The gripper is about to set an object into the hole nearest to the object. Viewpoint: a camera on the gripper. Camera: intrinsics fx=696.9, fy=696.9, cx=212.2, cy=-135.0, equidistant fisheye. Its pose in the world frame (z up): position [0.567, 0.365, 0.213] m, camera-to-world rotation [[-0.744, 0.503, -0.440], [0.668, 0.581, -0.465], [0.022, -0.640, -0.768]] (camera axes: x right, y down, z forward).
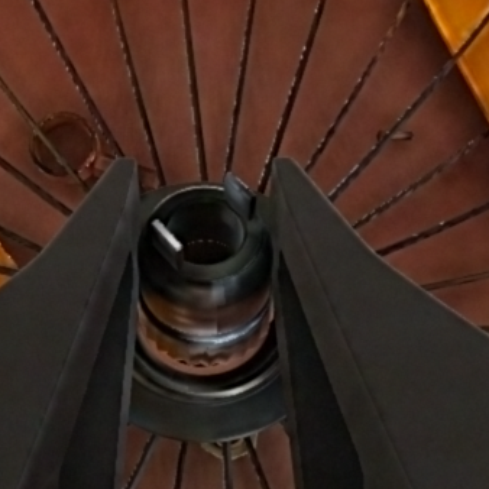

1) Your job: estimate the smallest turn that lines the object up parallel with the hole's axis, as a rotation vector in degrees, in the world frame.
[-17, 13, 0]

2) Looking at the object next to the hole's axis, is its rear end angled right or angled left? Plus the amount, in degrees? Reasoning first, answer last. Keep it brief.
Leading end at (205, 314)
30 mm back along its center line: (204, 234)
If it were straight, that would be at (208, 304)
The difference has a component of 4.4 px left
At about 6.97 px/mm, that's 4.4 / 6.97 = 0.6 mm
Its rear end leans asin(0.6 / 30) = 1° that way, so its leading end points right
Answer: left, 1 deg

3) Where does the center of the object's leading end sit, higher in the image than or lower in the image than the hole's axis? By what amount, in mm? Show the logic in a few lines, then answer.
Leading end at (205, 314), hole at (203, 308)
Gap along the axis ≈ 12.5 mm
Pushed straight in, it lands at (205, 317)
Its miss has a component of 8.9 px toward the bottom of the picture
Scale that way ≈ 4.74 px/mm
Offset = 8.9 / 4.74 = 1.9 mm
Answer: lower, 1.9 mm

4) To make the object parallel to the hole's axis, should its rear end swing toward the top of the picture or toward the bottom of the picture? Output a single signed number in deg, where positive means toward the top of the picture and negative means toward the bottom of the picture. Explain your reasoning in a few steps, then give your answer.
Leading end at (205, 314)
30 mm back along its center line: (204, 234)
If it were straight, that would be at (208, 304)
The difference has a component of 72.0 px toward the top of the picture
At about 6.54 px/mm, that's 72.0 / 6.54 = 11.0 mm
Its rear end leans asin(11.0 / 30) = 22° that way, so its leading end points toward the bottom of the picture
Answer: -22
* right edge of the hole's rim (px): (290, 306)
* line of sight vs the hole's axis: 3 deg
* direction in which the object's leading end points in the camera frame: [0.00, 0.88, 0.48]
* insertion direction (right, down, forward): [-0.02, 0.64, 0.77]
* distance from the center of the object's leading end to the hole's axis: 1.9 mm
